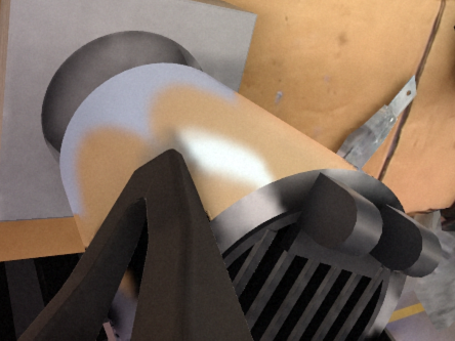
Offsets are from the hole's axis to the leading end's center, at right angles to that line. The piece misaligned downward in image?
Yes

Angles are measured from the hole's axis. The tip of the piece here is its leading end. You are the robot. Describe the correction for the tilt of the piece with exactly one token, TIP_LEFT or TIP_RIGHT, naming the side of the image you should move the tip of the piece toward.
TIP_LEFT

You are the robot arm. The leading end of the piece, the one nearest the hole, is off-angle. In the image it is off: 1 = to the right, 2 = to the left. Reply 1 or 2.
1

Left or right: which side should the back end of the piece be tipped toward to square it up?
Right

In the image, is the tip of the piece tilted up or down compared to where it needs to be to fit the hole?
down

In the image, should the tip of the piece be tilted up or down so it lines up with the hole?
up
